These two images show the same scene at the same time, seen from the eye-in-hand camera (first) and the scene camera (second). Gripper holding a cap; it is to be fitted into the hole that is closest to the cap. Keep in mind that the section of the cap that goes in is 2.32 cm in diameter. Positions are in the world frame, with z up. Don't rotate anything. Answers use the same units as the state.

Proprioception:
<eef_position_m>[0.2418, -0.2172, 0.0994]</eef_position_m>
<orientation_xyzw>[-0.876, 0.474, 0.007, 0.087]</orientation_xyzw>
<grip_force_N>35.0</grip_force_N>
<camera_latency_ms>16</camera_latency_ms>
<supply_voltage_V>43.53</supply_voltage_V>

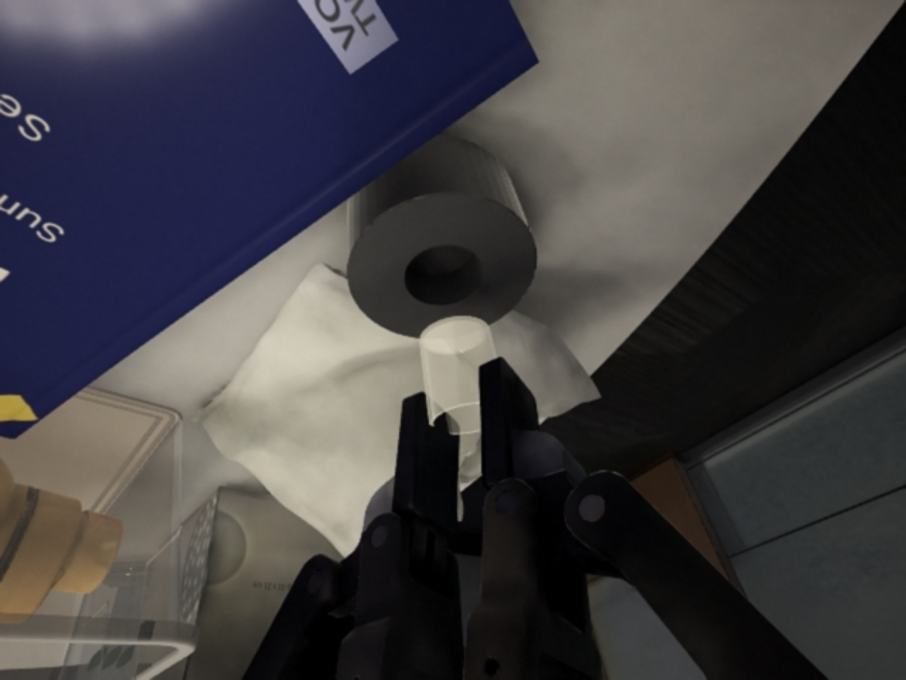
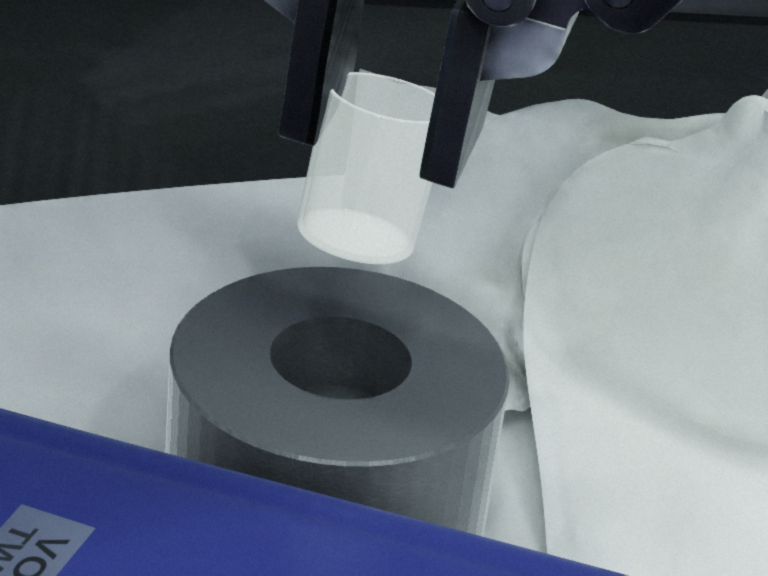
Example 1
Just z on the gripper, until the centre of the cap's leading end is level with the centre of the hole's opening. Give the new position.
[0.2418, -0.2172, 0.0722]
